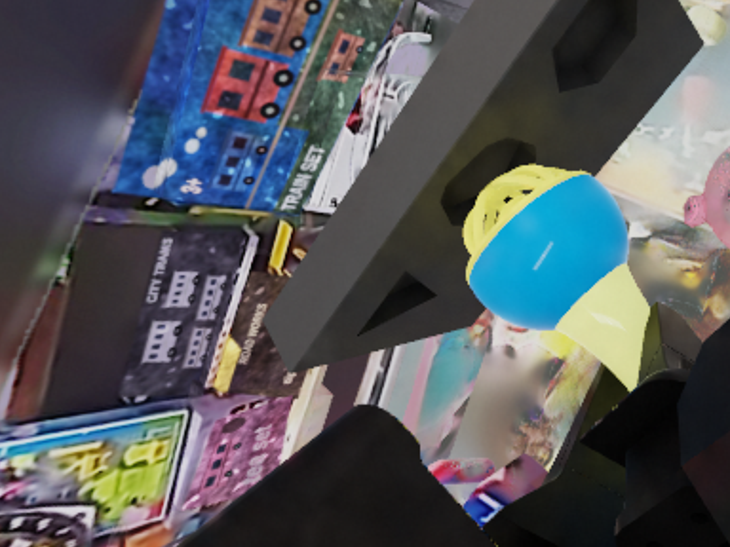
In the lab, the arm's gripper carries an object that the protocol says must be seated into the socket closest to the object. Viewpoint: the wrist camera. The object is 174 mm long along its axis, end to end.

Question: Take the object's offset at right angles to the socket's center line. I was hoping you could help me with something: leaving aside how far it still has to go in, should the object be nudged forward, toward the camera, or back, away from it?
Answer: back
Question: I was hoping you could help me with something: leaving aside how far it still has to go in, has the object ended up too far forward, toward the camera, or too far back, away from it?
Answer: forward
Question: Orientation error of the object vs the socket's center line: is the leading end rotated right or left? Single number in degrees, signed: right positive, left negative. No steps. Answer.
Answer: 0
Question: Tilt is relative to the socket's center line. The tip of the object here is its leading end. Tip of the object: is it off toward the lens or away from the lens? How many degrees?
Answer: Toward the lens, 5°
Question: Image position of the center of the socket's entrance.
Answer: (490, 183)
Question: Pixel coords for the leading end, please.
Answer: (494, 188)
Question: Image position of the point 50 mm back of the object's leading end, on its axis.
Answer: (577, 280)
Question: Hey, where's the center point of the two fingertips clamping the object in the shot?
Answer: (642, 335)
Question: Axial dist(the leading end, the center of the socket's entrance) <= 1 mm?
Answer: no
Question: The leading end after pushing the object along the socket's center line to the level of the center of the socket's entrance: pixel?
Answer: (478, 170)
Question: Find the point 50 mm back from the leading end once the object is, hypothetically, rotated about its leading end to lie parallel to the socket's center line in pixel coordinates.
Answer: (575, 278)
